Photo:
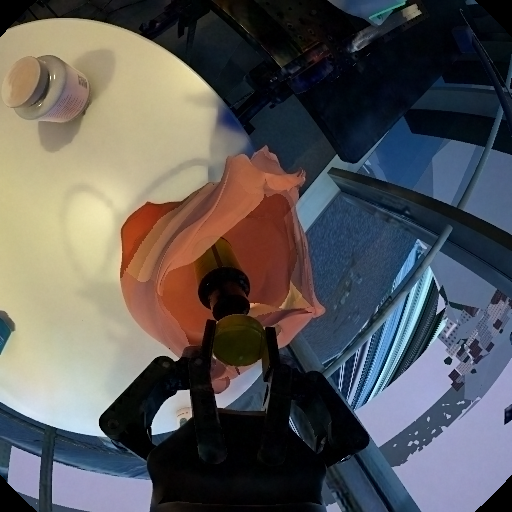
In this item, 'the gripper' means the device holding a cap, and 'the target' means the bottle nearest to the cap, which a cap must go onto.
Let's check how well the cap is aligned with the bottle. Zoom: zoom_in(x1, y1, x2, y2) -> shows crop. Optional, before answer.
zoom_in(180, 270, 280, 370)
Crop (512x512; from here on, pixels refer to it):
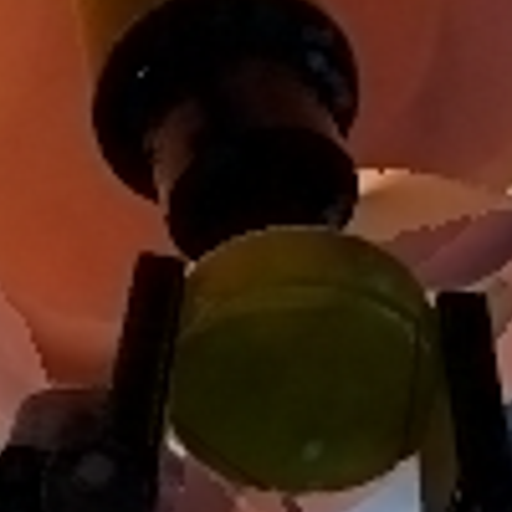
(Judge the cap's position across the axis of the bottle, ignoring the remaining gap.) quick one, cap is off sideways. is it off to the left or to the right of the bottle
to the left
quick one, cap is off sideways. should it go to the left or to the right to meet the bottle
to the right
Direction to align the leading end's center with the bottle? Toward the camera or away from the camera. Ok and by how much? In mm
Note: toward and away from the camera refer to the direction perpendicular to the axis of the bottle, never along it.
toward, 4 mm
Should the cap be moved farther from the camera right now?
No
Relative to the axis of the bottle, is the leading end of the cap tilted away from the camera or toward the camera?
away
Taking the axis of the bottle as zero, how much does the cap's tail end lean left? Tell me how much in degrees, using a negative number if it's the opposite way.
12.7
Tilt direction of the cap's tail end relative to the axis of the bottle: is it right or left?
left
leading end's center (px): (301, 331)
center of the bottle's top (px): (264, 205)
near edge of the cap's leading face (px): (269, 228)
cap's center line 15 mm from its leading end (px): (301, 399)
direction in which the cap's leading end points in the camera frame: [-0.06, -0.36, 0.93]
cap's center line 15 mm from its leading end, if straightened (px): (329, 404)
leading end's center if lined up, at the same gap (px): (303, 310)
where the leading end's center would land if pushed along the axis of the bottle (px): (263, 225)
